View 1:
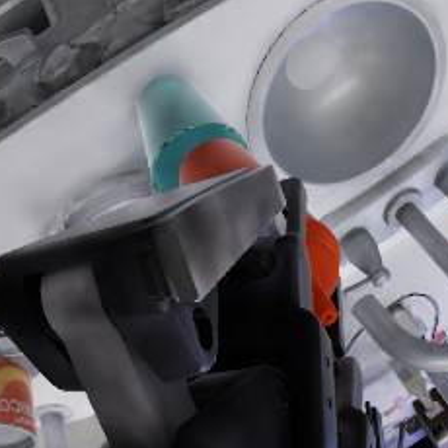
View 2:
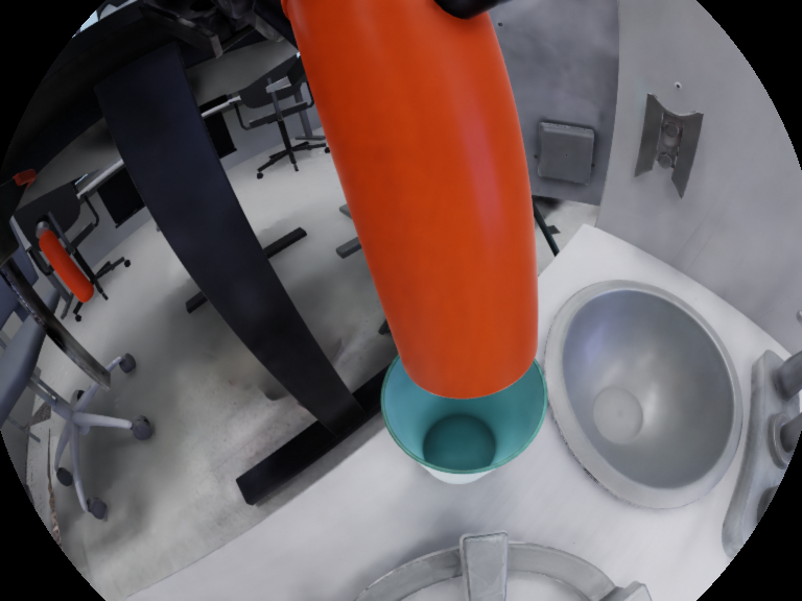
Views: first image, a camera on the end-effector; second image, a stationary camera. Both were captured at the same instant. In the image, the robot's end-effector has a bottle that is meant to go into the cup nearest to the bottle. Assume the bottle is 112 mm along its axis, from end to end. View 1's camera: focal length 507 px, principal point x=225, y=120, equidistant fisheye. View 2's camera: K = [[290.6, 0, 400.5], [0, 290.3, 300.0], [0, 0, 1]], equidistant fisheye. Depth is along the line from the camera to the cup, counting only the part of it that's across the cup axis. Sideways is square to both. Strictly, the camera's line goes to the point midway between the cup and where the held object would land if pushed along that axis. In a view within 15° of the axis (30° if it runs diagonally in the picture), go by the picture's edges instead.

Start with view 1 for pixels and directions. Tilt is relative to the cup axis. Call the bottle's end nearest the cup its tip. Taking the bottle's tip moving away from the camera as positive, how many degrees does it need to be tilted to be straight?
-15°

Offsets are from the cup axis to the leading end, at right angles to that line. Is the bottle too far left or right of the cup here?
right

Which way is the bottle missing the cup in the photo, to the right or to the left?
It's missing it to the right.

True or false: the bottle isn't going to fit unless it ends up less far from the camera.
False
